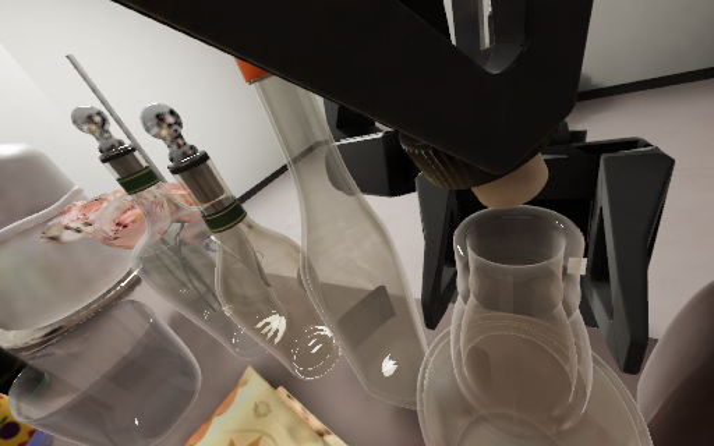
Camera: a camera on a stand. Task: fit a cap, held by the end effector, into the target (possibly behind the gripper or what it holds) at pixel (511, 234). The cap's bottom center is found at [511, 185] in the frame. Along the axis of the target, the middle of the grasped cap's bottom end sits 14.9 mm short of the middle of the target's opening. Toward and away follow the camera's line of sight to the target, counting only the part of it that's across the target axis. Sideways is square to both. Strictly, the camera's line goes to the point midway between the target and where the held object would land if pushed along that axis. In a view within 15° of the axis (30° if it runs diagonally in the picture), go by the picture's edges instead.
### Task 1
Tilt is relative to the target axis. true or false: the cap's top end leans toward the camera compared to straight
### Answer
true

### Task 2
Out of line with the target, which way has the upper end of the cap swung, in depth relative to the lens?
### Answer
Toward the lens

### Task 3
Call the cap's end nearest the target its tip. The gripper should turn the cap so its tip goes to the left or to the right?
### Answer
So the tip goes to the left.

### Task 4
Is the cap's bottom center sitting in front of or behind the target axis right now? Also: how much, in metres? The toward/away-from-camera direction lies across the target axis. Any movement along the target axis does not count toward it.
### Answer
0.000 m
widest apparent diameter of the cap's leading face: 74 px
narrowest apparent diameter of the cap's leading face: 43 px
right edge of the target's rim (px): [565, 235]
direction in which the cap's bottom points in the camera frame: [0.65, 0.58, 0.48]
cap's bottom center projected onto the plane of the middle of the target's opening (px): [512, 234]
